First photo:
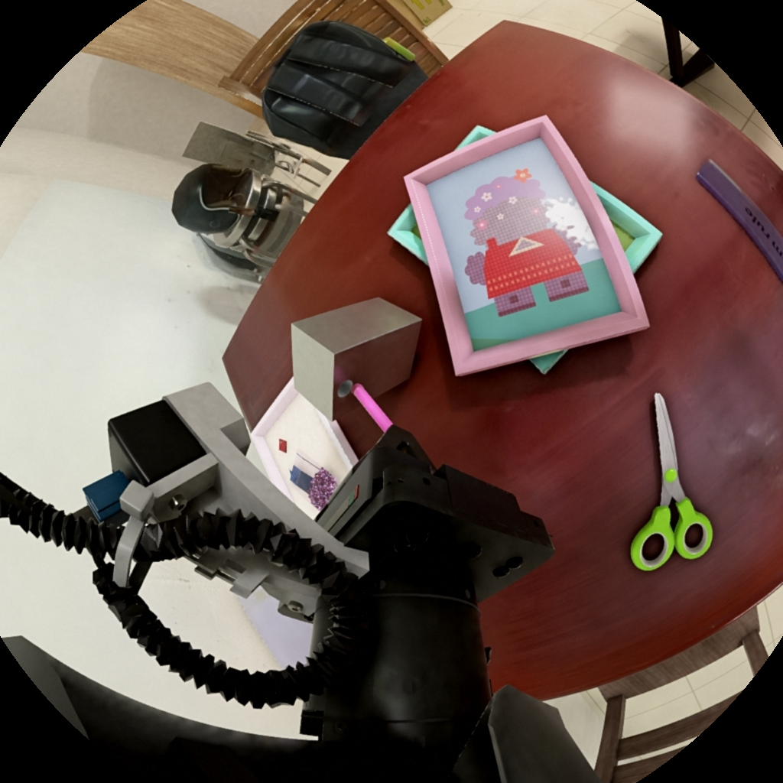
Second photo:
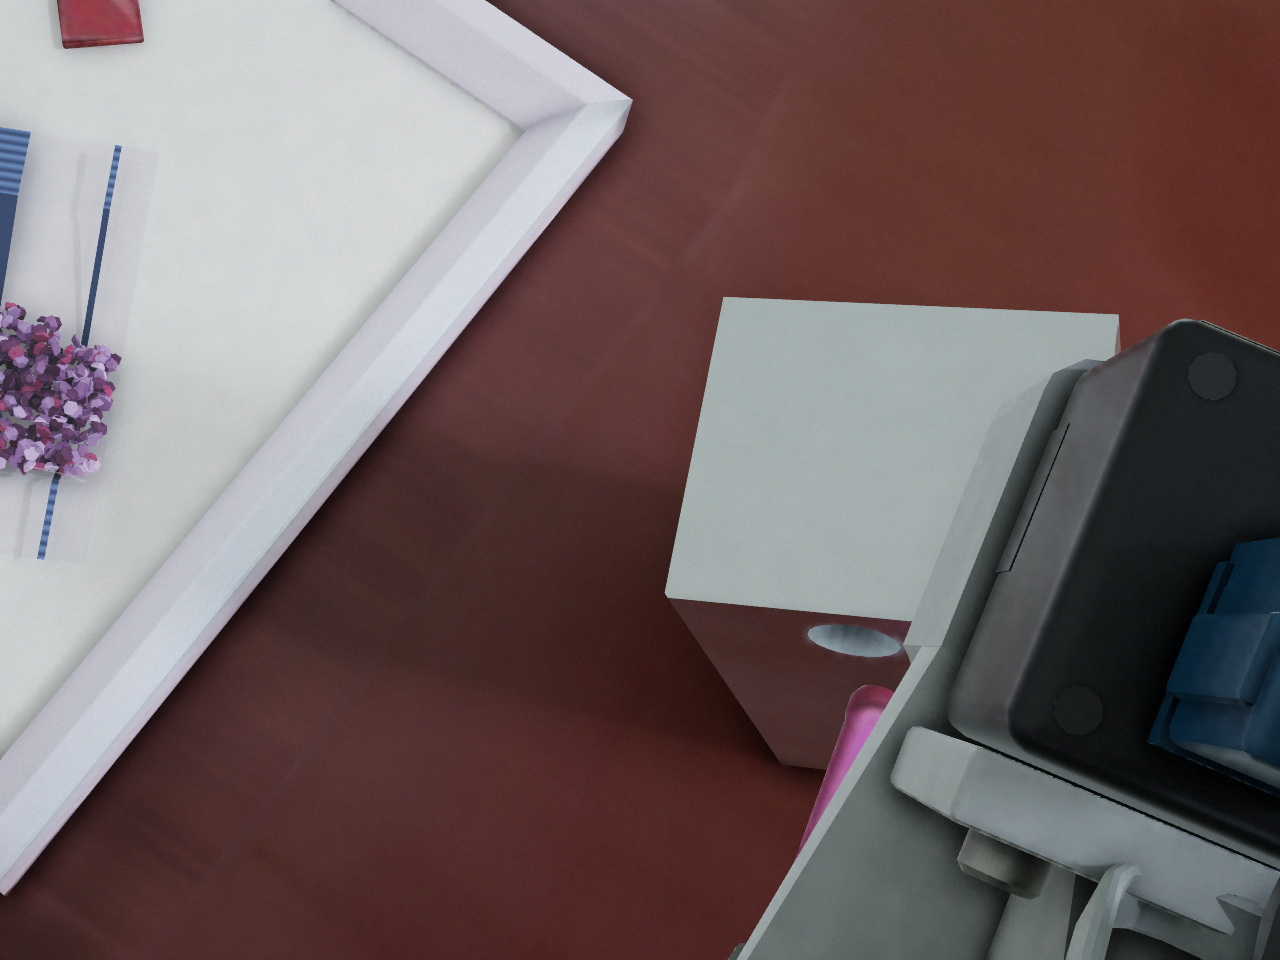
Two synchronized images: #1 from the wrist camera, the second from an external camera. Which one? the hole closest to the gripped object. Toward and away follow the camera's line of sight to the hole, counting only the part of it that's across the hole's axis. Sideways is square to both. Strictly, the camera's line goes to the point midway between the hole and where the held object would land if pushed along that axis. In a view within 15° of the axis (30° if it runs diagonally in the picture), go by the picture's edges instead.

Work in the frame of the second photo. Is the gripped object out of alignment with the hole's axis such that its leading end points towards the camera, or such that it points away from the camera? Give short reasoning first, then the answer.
If it were straight, the gripped object would be seen about 74° from end-on
It's seen about 67° from end-on
Its tail end leans 74 - 67 = 7° towards the camera, so its leading end points away from the camera
So: Away

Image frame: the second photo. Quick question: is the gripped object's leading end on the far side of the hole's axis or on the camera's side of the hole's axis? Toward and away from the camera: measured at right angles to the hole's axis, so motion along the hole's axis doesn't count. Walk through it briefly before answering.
The second photo: leading end at (880, 695), hole at (853, 640)
The first photo: leading end at (355, 387), hole at (345, 388)
Let g be the gap along the axis, d the offset away from the second photo's camera, and s the offset to the right in the second photo
s ≈ 4.9 mm
In the second photo it looks 6.9 mm out along the axis: 0.95 g + 0.31 d = 6.9
In the first photo it looks -5.0 mm across the axis (down is positive): -0.63 d - 0.78 s = -5.0
Solving: g = 6.7 mm, d = 1.9 mm
So: Far side

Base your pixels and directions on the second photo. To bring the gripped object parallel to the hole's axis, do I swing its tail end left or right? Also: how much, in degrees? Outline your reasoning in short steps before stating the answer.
Leading end at (880, 695)
10 mm back along its center line: (858, 758)
If it were straight, that would be at (870, 764)
The difference has a component of 12.5 px left
At about 7.37 px/mm, that's 12.5 / 7.37 = 1.7 mm
Its tail end leans asin(1.7 / 10) = 10° that way, so its leading end points right
So: Right, 10 deg
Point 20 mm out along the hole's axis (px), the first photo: (365, 404)
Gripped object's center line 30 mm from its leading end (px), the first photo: (381, 419)
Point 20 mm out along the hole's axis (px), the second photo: (831, 779)
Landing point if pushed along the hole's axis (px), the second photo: (887, 650)
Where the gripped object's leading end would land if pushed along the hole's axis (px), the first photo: (348, 382)

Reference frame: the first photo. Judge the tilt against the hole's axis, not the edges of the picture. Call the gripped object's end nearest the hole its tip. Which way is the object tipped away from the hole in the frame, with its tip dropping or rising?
rising

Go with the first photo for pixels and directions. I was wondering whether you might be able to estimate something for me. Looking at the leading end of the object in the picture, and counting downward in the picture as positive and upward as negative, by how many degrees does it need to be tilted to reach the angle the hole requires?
+12°
